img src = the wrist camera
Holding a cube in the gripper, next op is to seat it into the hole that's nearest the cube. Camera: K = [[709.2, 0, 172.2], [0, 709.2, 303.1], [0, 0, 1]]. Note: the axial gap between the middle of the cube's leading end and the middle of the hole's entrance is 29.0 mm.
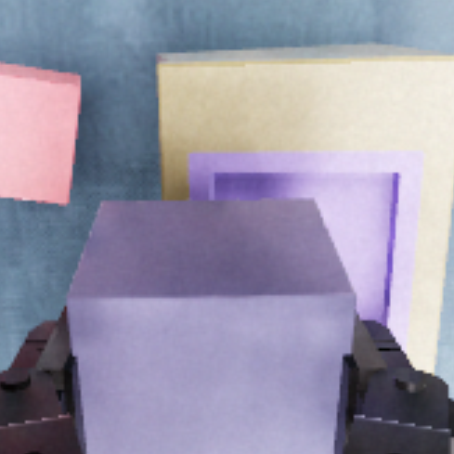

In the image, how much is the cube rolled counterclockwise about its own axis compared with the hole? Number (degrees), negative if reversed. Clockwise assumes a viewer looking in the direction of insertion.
-1
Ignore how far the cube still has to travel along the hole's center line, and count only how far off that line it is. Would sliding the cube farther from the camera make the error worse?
Yes
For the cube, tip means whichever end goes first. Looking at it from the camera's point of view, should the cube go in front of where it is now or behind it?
front
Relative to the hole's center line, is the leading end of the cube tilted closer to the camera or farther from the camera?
closer
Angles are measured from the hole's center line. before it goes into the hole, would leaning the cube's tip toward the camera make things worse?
yes
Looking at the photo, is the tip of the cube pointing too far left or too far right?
It's pointing too far left.
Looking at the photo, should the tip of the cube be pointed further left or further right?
It should be pointed further right.
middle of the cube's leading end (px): (207, 294)
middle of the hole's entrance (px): (299, 263)
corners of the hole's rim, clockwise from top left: (208, 172), (400, 172), (386, 349), (210, 342)
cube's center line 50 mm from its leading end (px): (210, 415)
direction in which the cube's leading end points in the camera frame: [0.03, -0.46, 0.89]
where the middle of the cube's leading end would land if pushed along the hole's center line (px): (220, 260)
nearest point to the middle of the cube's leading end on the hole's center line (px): (299, 297)
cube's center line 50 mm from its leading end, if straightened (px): (174, 385)
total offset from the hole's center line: 22 mm
